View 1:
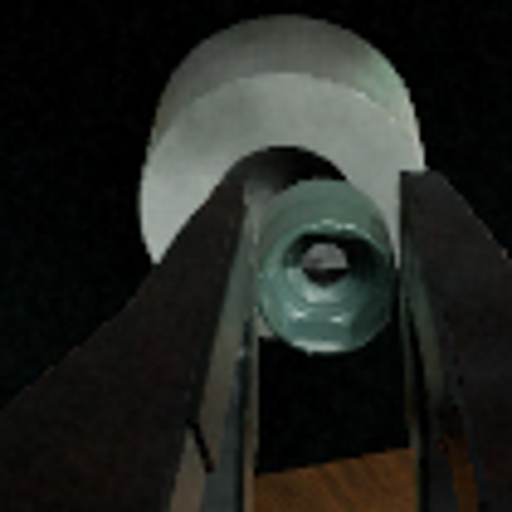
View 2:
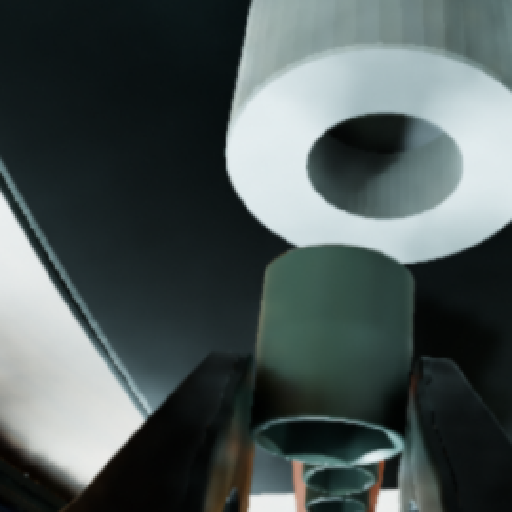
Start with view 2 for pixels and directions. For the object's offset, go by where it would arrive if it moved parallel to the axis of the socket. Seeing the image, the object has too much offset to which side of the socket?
The left
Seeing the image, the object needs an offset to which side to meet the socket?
The right
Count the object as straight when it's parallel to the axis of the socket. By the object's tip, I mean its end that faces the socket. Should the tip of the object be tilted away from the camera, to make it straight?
Yes
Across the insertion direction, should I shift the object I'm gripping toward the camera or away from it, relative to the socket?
I should shift it toward the camera.
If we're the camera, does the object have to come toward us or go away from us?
toward us
